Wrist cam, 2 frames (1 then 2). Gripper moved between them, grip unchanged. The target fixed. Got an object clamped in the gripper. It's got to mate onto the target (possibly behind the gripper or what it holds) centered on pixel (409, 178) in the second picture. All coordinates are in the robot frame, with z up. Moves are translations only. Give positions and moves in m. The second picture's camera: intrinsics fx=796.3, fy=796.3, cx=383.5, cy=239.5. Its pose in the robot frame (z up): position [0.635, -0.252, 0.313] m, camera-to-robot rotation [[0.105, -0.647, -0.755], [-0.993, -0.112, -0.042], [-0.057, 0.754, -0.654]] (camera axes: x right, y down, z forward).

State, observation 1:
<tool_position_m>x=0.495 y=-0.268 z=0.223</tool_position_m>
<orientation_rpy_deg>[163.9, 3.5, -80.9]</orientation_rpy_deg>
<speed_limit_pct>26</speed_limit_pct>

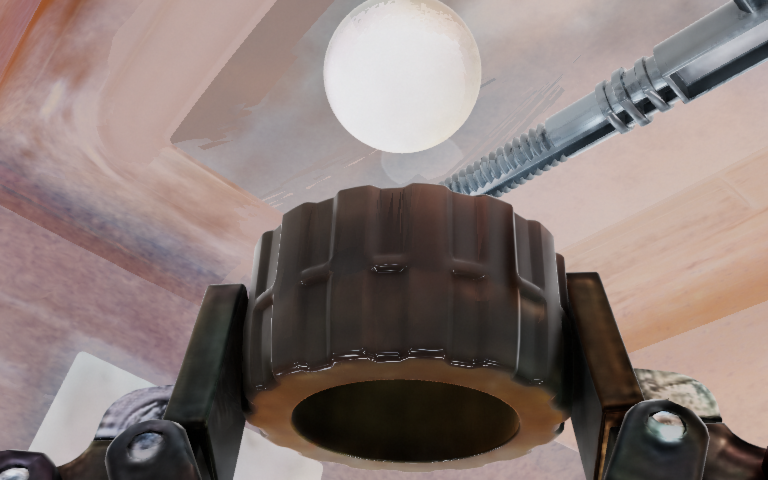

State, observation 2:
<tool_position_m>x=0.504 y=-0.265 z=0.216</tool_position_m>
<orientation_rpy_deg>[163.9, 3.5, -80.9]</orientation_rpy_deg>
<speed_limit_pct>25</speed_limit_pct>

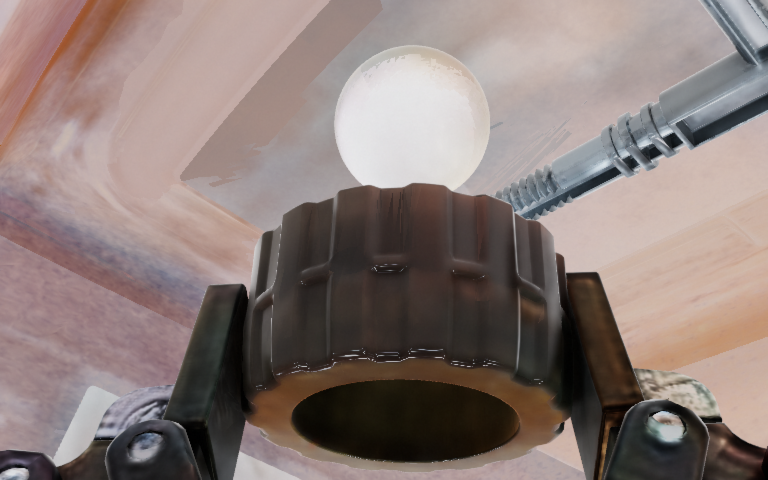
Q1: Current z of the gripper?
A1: 0.216
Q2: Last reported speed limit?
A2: 25%
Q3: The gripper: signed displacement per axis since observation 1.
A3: x=0.009 y=0.003 z=-0.007
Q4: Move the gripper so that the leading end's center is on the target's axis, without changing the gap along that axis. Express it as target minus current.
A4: x=0.000 y=0.001 z=0.000
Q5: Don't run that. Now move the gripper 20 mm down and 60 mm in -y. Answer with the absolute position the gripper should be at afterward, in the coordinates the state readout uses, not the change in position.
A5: x=0.504 y=-0.325 z=0.196
